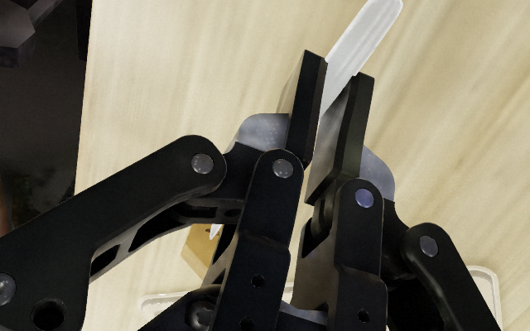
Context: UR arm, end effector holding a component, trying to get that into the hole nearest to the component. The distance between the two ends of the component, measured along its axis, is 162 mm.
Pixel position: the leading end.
[227, 244]

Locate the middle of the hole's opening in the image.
[228, 235]

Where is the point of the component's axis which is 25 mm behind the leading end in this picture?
[240, 223]

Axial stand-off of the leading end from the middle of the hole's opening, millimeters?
Hard to tell when looking along the axis: roughly 0 to 26 mm. A side view would settle it.

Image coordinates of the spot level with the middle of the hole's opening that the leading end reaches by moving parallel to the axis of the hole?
[226, 245]

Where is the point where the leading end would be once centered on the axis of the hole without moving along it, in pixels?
[229, 233]

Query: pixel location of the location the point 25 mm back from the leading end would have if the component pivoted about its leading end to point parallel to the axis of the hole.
[235, 234]

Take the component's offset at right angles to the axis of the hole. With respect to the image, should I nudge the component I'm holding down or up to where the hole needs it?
up

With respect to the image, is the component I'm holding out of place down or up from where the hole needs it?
down

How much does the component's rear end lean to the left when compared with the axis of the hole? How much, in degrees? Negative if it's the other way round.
-6

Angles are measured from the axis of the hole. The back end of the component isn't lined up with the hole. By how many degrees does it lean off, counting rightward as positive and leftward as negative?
+6°

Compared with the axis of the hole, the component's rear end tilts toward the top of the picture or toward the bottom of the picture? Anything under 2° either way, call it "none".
up
